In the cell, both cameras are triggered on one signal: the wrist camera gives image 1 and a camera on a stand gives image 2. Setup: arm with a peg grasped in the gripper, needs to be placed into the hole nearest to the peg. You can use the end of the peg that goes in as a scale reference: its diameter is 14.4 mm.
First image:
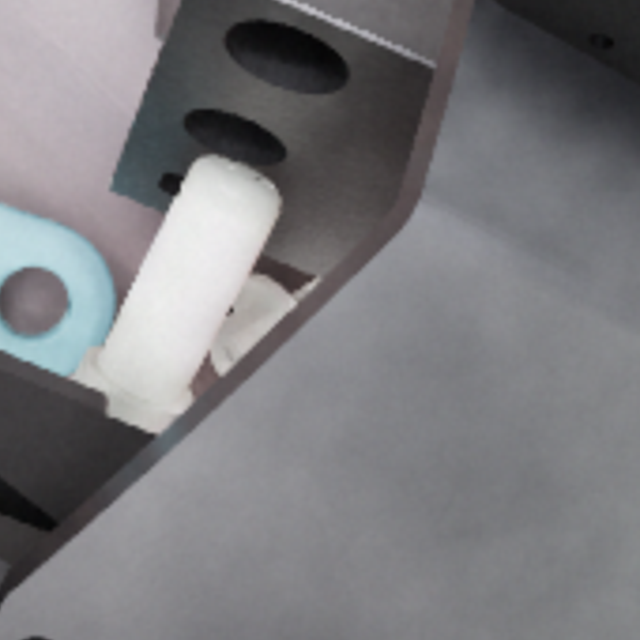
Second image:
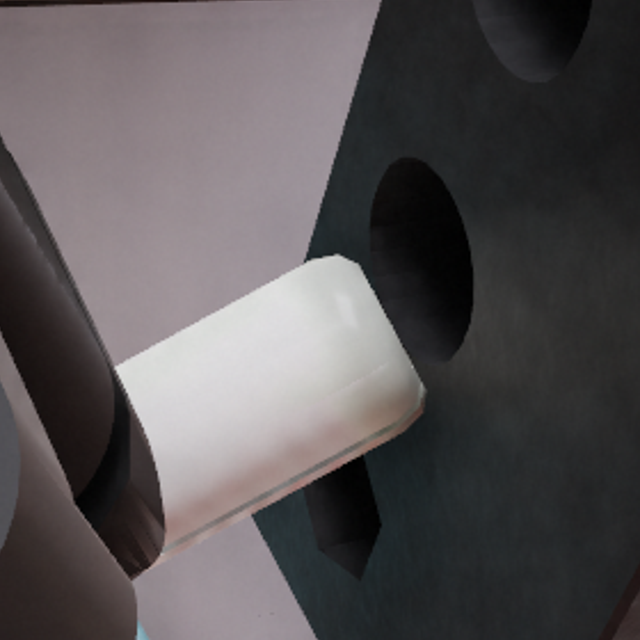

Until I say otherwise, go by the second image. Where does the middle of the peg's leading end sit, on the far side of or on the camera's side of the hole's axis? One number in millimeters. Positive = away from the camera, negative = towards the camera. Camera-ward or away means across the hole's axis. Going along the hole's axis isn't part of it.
0.3
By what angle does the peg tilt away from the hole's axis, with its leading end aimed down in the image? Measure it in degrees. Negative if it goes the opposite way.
-19
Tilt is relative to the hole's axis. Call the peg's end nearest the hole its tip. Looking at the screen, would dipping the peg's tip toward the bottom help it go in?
Yes
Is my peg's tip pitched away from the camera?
No.
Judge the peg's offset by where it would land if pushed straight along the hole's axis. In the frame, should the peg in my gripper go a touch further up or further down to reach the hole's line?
up
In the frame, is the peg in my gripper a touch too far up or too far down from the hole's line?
down
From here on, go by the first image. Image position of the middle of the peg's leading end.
(243,172)
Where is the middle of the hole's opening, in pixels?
(234,138)
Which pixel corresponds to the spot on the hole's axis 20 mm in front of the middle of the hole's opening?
(185,264)
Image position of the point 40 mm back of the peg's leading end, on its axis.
(128,399)
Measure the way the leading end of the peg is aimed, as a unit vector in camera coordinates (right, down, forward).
[0.41, -0.88, -0.24]
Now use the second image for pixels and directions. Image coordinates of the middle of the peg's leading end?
(392,328)
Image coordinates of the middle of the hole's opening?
(419,262)
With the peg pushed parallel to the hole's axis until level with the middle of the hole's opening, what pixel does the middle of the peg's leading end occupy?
(428,322)
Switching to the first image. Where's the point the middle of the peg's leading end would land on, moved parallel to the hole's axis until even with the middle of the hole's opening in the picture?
(250,154)
